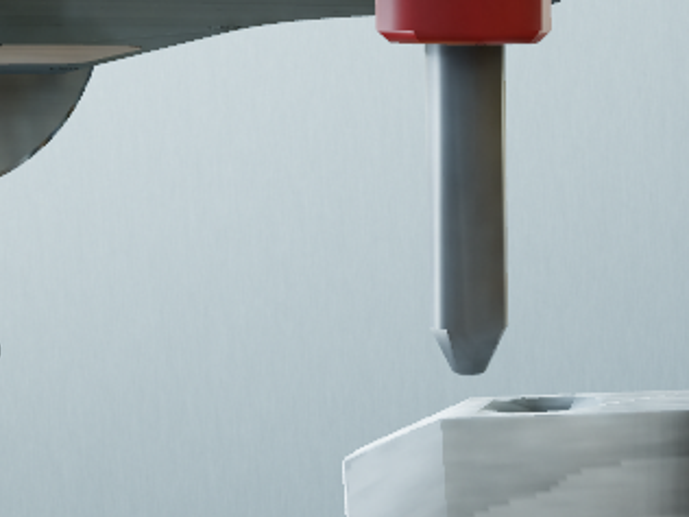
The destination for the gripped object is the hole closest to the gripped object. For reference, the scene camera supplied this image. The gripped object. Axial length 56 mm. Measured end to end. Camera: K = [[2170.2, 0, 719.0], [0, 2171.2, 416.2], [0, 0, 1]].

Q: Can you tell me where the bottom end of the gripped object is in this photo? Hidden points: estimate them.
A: [469, 373]

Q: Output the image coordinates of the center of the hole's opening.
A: [542, 404]

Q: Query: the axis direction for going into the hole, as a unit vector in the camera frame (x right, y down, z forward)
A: [0.05, 0.99, 0.13]

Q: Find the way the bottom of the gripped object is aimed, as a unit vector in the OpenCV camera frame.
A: [-0.01, 0.98, 0.19]

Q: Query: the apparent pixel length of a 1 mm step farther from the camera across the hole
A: 1.5

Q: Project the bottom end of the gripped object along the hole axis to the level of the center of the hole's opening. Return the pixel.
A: [471, 404]

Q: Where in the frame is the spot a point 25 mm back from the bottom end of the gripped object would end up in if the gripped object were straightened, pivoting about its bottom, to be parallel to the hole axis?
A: [450, 63]

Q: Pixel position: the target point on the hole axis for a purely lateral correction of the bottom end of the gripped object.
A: [540, 374]

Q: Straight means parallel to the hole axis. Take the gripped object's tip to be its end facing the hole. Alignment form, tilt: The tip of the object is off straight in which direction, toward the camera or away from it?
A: The tip is off straight by 4° away from the camera.

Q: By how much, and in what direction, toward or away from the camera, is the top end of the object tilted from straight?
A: 4° toward the camera

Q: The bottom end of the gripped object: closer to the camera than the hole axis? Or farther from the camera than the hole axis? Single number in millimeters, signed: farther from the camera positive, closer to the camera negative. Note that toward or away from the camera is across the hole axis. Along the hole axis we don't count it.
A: 3

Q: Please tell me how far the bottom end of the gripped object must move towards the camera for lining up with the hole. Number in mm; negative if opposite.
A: 3

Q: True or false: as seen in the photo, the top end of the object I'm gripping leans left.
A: False

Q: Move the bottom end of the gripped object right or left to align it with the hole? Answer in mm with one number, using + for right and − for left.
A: 6

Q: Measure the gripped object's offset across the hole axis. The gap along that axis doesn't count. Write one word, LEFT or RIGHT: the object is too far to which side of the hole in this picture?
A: LEFT
